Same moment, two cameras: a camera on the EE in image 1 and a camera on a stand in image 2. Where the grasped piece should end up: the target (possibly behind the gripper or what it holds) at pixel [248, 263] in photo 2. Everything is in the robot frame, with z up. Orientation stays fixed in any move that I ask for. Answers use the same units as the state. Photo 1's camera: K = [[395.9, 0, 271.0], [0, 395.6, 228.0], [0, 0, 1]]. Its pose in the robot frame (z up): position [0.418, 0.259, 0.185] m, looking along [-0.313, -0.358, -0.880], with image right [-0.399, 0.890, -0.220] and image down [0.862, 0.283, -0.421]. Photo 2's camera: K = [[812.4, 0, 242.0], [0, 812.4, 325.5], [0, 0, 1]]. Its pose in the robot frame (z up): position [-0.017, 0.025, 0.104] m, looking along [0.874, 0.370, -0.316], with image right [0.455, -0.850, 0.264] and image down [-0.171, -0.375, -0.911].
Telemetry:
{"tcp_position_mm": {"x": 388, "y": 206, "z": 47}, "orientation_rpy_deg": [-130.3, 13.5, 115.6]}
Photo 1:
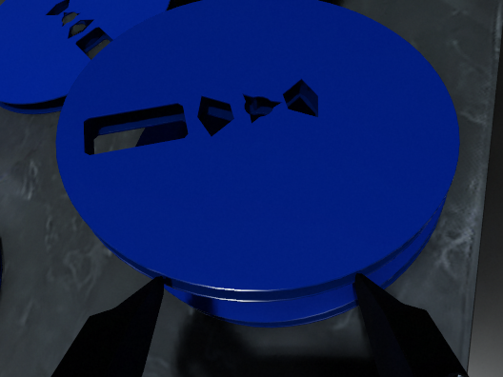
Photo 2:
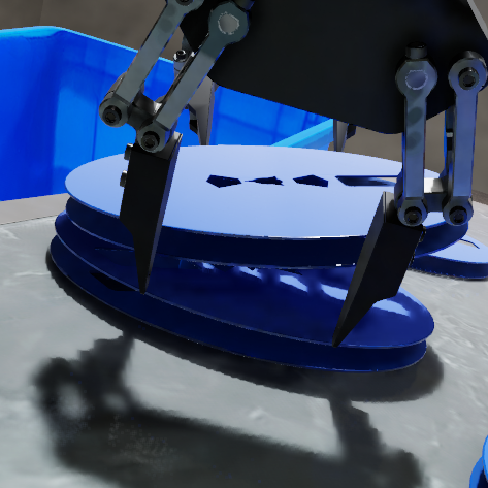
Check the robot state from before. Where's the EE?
{"x": 388, "y": 206, "z": 47}
